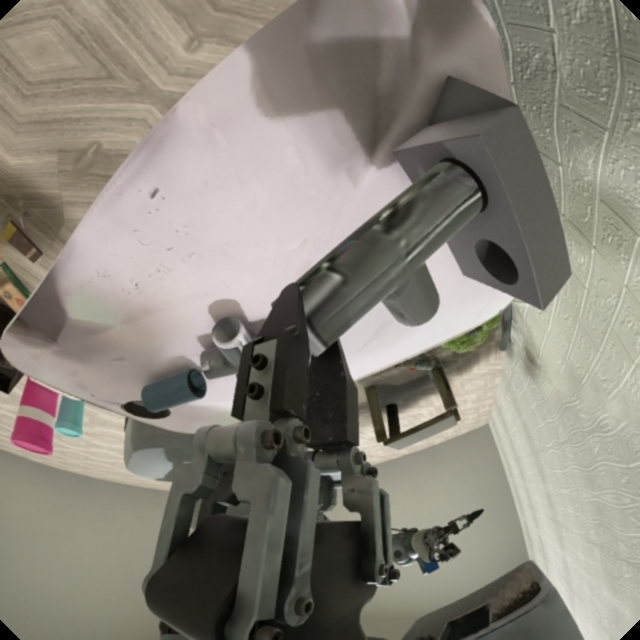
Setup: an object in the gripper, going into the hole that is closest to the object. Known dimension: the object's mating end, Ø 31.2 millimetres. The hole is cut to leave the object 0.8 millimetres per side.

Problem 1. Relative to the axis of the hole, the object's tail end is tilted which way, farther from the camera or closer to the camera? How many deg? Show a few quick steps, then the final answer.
Leading end at (458, 188)
50 mm back along its center line: (388, 247)
If it were straight, that would be at (388, 248)
The difference has a component of 0.6 px closer to the camera
At about 0.58 px/mm, that's 0.6 / 0.58 = 1.0 mm
Its tail end leans asin(1.0 / 50) = 1° that way, so its leading end points farther from the camera
Final answer: Closer, 1 degree

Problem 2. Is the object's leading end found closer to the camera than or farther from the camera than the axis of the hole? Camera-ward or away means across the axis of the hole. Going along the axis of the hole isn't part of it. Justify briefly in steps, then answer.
Leading end at (458, 188), hole at (461, 185)
Gap along the axis ≈ 0.4 mm
Pushed straight in, it lands at (458, 187)
Its miss has a component of 3.4 px farther from the camera
Scale that way ≈ 1.04 px/mm
Offset = 3.4 / 1.04 = 3.3 mm
Final answer: Farther

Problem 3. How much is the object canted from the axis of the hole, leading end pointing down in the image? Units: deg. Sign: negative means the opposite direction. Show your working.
Leading end at (458, 188)
50 mm back along its center line: (388, 247)
If it were straight, that would be at (388, 248)
The difference has a component of 0.5 px up in the image
At about 2.21 px/mm, that's 0.5 / 2.21 = 0.2 mm
Its tail end leans asin(0.2 / 50) = 0° that way
Final answer: 0
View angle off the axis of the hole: 56 degrees
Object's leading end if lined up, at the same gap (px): (461, 186)
